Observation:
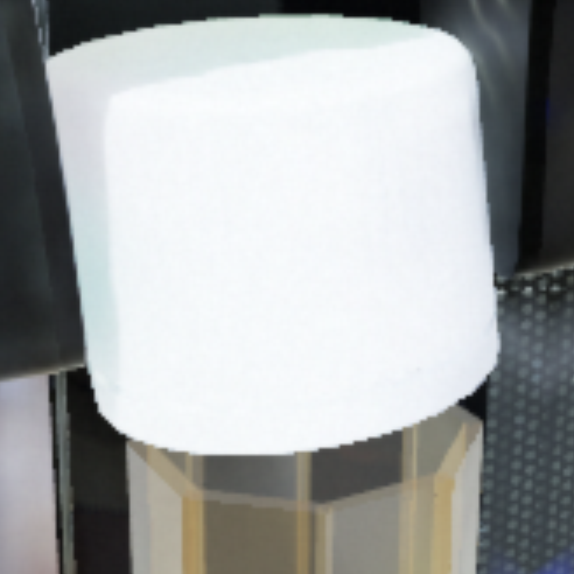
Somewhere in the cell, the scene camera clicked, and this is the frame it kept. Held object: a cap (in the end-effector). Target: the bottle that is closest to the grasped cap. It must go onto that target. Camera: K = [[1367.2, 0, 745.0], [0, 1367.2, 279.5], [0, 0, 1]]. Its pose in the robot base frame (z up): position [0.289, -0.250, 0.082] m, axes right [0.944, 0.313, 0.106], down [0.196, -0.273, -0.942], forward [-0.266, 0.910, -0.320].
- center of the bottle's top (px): (312, 431)
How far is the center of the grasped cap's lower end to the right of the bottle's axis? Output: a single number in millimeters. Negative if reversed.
-1
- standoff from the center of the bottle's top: 4 mm
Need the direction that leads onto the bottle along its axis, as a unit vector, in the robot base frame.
[0.00, 0.00, -1.00]
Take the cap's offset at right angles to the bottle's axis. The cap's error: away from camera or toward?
Away from the camera.
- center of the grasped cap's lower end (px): (305, 363)
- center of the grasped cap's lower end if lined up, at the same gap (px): (312, 384)
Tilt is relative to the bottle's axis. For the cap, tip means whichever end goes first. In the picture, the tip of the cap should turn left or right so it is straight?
left
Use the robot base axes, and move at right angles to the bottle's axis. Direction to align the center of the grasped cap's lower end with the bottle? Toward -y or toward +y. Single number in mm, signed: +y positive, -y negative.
-3
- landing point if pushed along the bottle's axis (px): (305, 409)
